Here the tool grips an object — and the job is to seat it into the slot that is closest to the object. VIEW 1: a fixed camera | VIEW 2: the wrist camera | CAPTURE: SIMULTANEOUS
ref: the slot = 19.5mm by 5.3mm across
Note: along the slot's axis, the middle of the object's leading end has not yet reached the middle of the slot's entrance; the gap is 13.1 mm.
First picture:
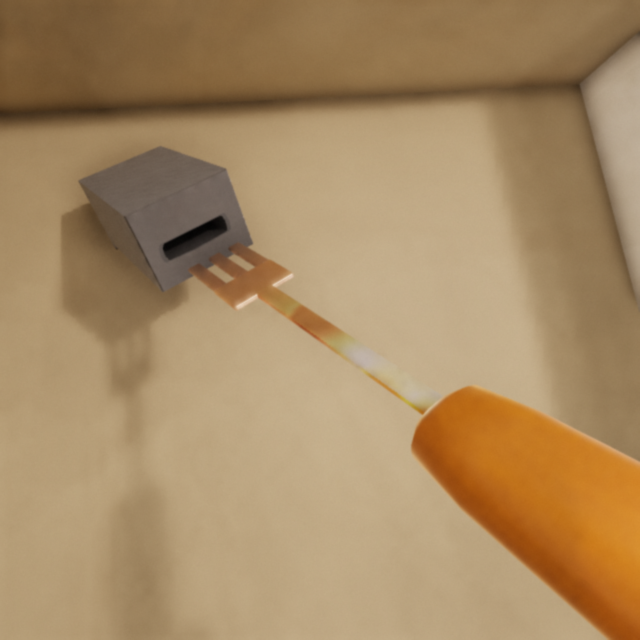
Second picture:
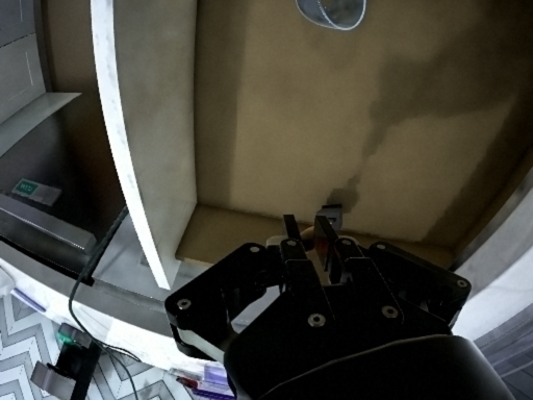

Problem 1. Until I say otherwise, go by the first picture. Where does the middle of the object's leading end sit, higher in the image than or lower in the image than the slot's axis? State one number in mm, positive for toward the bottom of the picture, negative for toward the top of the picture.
1.5

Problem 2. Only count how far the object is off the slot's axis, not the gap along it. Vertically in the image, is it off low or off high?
Low
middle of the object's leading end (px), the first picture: [213, 256]
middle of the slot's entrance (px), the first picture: [195, 238]
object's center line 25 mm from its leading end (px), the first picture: [261, 286]
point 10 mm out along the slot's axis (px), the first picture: [210, 247]
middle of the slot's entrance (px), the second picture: [328, 220]
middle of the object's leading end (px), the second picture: [327, 220]
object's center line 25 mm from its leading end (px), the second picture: [324, 223]
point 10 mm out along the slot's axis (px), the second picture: [327, 221]
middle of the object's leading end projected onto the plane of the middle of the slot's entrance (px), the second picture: [329, 219]
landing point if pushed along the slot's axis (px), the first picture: [194, 243]

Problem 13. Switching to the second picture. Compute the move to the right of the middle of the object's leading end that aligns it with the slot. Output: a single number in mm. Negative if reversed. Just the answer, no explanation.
-0.9
